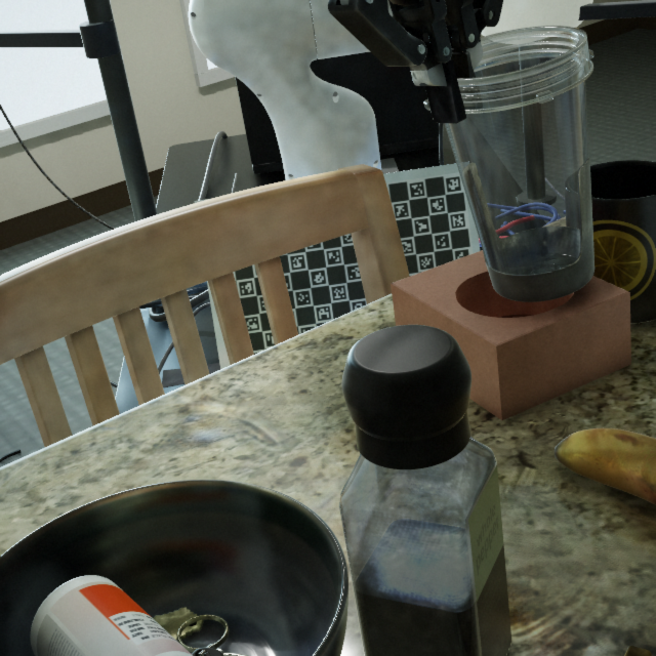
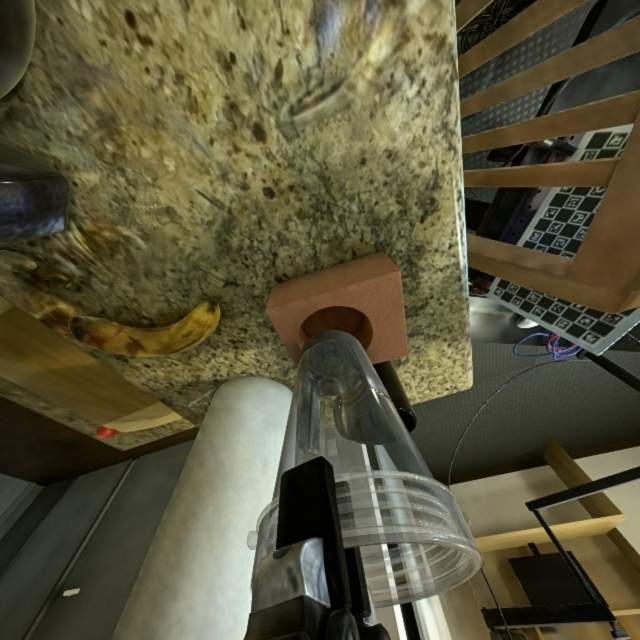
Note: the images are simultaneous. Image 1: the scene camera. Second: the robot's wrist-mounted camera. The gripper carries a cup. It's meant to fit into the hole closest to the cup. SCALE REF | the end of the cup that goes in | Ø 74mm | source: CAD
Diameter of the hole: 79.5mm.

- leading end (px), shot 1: (543, 279)
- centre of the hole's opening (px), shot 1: (514, 290)
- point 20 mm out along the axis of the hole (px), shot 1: (512, 264)
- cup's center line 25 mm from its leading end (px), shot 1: (537, 246)
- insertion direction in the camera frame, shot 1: [0.14, 0.88, 0.45]
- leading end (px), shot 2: (331, 356)
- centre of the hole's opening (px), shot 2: (335, 338)
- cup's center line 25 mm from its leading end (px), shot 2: (333, 372)
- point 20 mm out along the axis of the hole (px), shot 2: (337, 351)
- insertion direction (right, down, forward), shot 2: [-0.05, -0.57, 0.82]
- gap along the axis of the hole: 6.2 mm
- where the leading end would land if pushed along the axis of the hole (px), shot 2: (330, 352)
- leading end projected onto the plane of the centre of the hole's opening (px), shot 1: (543, 287)
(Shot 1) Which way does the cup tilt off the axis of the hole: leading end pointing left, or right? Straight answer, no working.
right
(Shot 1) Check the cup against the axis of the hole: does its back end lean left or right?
left
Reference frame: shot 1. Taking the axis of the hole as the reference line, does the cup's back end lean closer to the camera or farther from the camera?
closer
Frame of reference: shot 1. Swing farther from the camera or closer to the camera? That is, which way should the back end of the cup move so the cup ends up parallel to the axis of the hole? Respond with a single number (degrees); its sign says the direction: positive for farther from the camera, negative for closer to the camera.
1.7
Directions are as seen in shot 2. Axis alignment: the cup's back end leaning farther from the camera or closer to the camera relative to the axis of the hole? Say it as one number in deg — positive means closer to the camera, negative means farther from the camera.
5.9
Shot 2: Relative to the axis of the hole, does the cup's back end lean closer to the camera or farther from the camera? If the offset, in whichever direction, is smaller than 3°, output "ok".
closer
